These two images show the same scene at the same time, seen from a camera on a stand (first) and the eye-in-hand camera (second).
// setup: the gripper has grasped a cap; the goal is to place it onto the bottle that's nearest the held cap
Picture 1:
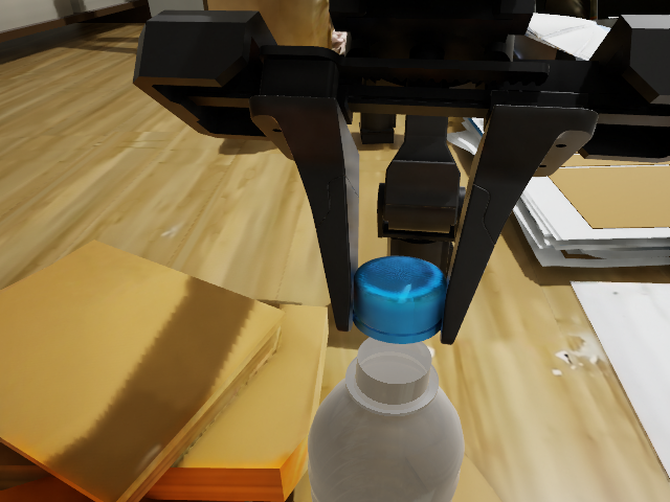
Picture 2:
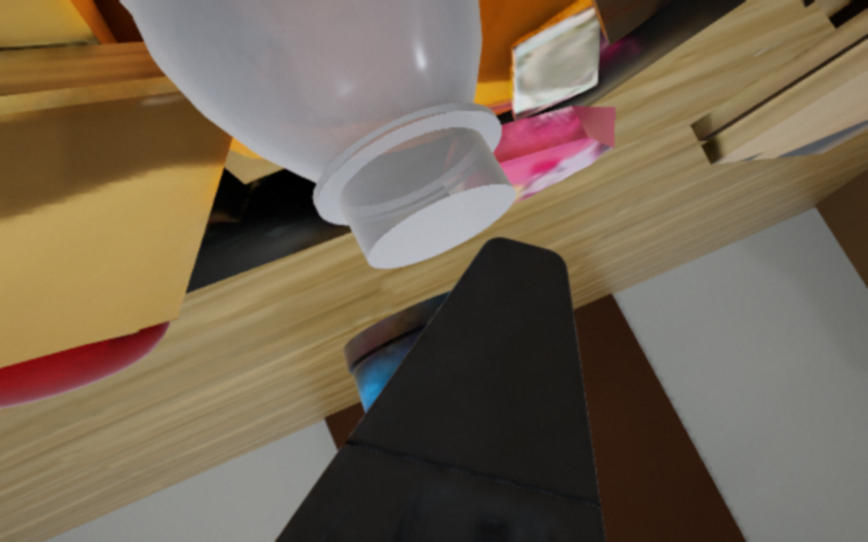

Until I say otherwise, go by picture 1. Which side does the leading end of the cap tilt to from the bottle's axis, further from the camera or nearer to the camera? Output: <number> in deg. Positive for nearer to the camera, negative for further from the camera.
+5.2

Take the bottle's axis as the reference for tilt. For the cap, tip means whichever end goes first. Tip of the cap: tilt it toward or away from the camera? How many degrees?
Away, 5.2°

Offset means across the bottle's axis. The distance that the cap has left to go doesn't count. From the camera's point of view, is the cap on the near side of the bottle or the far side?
The far side.

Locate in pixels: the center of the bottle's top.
(394, 356)

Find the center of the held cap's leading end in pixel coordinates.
(397, 315)

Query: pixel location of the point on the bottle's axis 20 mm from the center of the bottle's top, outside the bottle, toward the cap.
(396, 312)

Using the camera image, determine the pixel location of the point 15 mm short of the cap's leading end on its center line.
(399, 278)

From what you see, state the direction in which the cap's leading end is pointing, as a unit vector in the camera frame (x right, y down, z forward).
[0.02, 0.89, 0.46]

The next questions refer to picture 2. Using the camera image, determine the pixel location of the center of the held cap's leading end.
(442, 318)

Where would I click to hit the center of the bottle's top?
(442, 229)

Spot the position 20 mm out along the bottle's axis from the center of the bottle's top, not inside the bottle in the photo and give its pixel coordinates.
(497, 341)

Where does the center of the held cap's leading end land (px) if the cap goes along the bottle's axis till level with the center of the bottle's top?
(406, 242)

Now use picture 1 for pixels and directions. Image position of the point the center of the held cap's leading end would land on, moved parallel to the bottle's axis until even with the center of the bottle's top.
(395, 344)
